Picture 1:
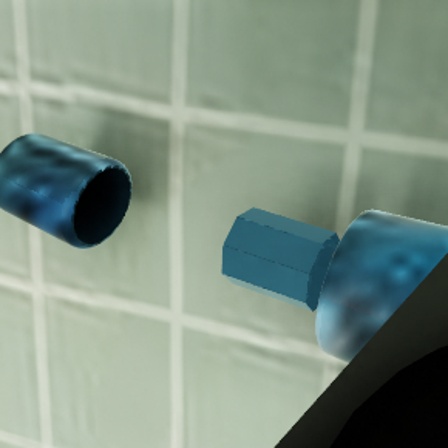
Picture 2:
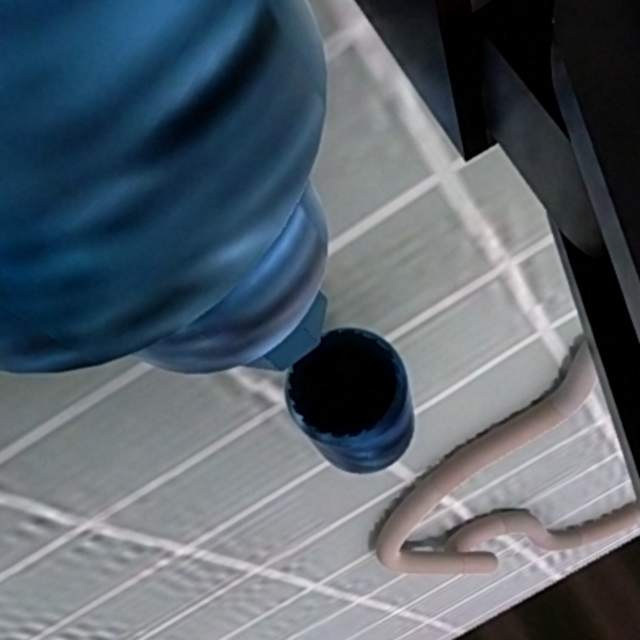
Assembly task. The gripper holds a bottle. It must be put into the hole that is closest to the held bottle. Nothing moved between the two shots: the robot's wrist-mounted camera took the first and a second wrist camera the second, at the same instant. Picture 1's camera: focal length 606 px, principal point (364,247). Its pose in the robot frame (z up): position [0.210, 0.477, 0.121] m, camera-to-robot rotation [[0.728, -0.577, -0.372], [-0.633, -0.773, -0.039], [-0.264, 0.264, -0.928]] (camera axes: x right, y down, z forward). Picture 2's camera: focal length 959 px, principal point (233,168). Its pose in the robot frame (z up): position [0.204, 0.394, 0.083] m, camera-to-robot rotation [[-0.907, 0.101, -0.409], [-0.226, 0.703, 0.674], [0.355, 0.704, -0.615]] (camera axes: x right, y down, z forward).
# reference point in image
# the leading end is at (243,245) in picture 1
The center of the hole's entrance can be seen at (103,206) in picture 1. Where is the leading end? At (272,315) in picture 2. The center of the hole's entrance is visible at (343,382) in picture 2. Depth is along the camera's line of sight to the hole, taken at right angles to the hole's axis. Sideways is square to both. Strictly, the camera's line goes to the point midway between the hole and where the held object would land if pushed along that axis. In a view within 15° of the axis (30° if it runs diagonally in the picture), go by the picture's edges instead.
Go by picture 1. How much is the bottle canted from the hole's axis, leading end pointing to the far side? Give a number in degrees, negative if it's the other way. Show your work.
If it were straight, the bottle would be seen about 70° from end-on
It's seen about 63° from end-on
Its back end leans 70 - 63 = 7° to the near side, so its leading end points to the far side
So: 7
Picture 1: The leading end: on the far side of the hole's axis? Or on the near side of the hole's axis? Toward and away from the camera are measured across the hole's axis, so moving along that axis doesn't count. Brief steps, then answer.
Picture 1: leading end at (243,245), hole at (103,206)
Picture 2: leading end at (272,315), hole at (343,382)
Let g be the gap along the axis, d the offset away from picture 1's camera, and s the offset downward in picture 1
s ≈ -3.6 mm
In picture 1 it looks 24.3 mm out along the axis: 0.84 g + 0.54 d + 0.01 s = 24.3
In picture 2 it looks 11.0 mm out along the axis: 0.39 g + 0.84 d - 0.37 s = 11.0
Solving: g = 30.8 mm, d = -2.8 mm
So: Near side
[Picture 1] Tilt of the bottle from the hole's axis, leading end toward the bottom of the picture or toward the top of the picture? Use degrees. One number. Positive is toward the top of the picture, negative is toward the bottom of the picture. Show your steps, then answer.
Leading end at (243,245)
30 mm back along its center line: (394,296)
If it were straight, that would be at (392,308)
The difference has a component of 11.7 px toward the top of the picture
At about 5.76 px/mm, that's 11.7 / 5.76 = 2.0 mm
Its back end leans asin(2.0 / 30) = 4° that way, so its leading end points toward the bottom of the picture
So: -4
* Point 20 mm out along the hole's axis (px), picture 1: (190,244)
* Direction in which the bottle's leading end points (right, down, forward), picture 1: [-0.92, -0.29, 0.27]
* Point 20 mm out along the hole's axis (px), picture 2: (317,327)
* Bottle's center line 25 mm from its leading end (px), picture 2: (199,242)
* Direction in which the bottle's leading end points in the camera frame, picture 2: [0.33, 0.44, 0.84]
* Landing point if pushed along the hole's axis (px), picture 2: (319,401)
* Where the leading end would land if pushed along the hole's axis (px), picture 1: (103,186)
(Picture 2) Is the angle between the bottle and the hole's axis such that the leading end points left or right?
Right
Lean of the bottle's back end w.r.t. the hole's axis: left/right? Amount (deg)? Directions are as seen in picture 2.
Left, 6 deg
